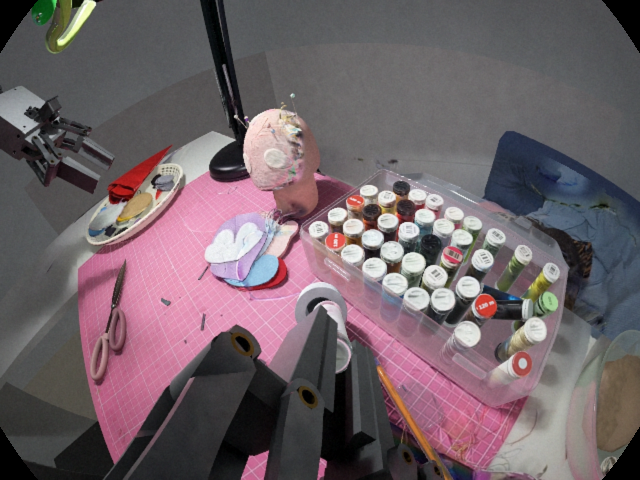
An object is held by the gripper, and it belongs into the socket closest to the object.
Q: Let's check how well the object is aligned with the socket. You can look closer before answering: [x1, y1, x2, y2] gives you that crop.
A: [280, 270, 380, 370]
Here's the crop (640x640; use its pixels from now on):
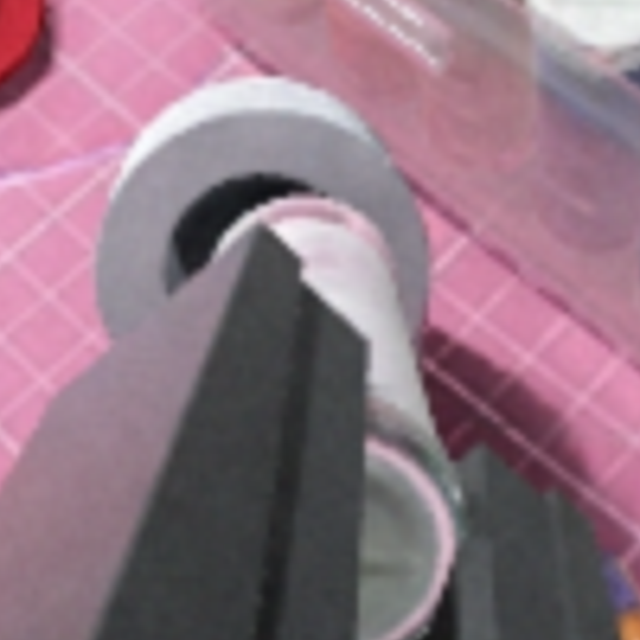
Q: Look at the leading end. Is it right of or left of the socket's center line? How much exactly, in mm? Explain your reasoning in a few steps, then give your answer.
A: Leading end at (302, 288), socket at (262, 274)
Gap along the axis ≈ 8.3 mm
Pushed straight in, it lands at (299, 269)
Its miss has a component of 36.6 px right
Scale that way ≈ 9.48 px/mm
Offset = 36.6 / 9.48 = 3.9 mm
=> right, 3.9 mm
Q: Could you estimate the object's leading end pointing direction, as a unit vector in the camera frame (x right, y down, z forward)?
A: [-0.02, -0.03, 1.00]
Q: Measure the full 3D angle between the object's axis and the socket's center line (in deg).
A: 4°
